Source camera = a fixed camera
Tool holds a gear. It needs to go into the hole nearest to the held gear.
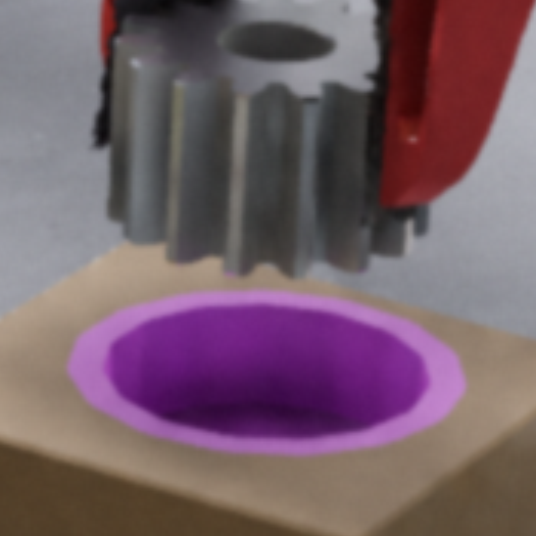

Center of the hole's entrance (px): (266, 370)
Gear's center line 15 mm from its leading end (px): (273, 113)
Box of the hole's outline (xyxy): [103, 304, 427, 438]
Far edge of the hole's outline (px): (270, 304)
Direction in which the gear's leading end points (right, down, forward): [-0.04, 0.91, 0.41]
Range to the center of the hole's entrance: 76.5 cm
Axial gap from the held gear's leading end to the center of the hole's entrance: 25 mm
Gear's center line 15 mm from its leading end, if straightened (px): (272, 114)
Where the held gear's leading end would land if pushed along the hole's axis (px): (258, 391)
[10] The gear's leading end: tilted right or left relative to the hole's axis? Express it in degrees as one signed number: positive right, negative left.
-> 0
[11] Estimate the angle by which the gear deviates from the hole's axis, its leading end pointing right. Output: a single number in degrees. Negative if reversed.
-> 0
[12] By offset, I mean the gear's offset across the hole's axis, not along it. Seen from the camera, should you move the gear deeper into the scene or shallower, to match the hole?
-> Deeper
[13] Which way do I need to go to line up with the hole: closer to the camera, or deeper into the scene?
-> Deeper into the scene.
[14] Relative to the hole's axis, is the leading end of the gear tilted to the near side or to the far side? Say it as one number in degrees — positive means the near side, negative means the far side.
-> 1
